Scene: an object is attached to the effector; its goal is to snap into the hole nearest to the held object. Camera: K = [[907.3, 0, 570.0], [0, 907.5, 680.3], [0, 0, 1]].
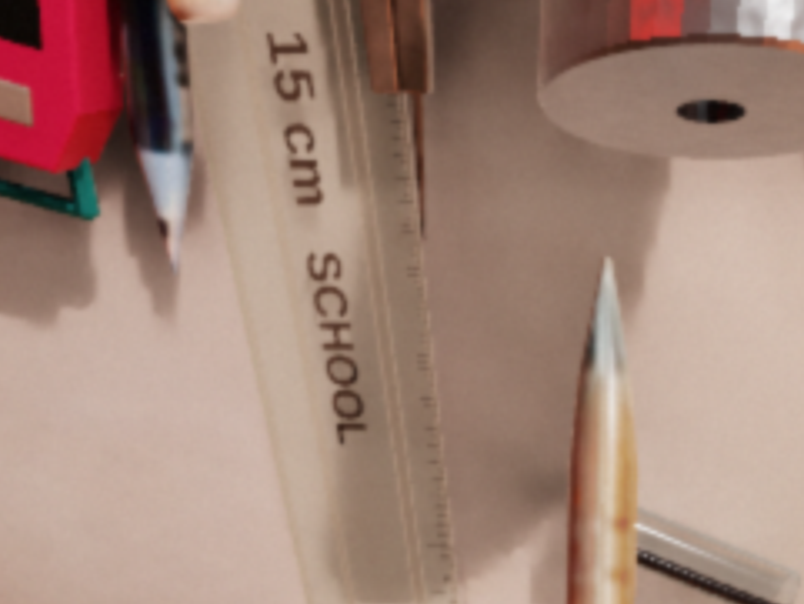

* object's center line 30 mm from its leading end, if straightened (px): (590, 547)

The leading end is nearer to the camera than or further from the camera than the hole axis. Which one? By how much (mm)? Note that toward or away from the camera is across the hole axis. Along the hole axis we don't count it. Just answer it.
nearer, 4.6 mm

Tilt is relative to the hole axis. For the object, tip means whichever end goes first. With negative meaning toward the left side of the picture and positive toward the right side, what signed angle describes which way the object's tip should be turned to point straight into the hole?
+3°
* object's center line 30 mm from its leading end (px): (600, 549)
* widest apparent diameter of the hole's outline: 70 px
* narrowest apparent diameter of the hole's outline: 23 px
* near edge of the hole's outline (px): (713, 100)

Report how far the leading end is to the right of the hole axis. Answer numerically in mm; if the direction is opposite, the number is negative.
-9.8

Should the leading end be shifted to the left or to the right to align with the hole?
right
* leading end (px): (606, 258)
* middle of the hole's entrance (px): (710, 112)
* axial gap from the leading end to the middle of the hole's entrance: 15.1 mm
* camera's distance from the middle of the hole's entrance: 11.2 cm
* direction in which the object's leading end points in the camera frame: [0.02, -1.00, -0.07]
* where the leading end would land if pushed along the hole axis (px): (615, 94)

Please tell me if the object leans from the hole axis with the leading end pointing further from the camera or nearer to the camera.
further
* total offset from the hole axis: 10.8 mm
